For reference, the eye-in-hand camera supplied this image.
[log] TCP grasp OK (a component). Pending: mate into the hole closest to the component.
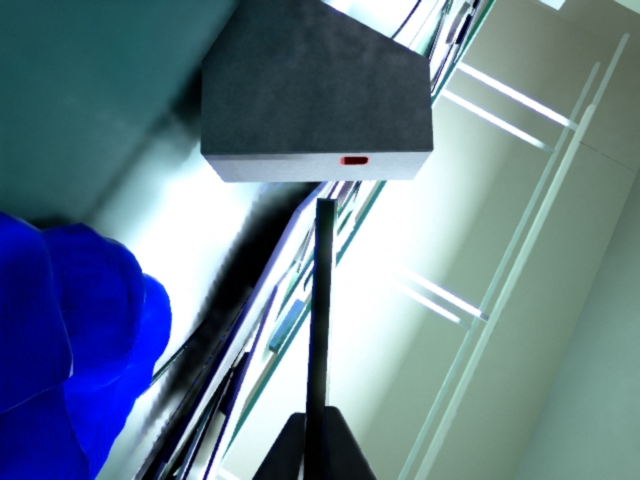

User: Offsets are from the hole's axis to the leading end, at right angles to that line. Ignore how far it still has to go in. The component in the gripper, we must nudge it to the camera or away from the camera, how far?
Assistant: Away from the camera, 4.3 mm.
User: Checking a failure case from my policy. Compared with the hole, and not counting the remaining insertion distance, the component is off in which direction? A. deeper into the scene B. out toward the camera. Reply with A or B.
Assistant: B
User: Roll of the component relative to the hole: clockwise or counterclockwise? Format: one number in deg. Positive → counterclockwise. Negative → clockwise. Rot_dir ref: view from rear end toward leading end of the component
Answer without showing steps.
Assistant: +2
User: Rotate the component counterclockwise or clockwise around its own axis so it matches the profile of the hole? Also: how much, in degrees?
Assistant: clockwise, 2°
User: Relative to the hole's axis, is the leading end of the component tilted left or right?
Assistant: right
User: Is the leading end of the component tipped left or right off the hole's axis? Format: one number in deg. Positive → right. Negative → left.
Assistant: +4
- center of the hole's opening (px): (354, 160)
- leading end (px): (327, 199)
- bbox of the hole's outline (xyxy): [340, 156, 368, 164]
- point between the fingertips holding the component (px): (313, 432)
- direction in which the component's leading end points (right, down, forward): [0.05, -0.99, 0.14]
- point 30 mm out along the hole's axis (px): (356, 278)
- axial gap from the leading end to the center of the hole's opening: 11.1 mm
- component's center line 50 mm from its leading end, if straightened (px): (330, 412)
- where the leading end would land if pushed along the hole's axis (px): (326, 156)
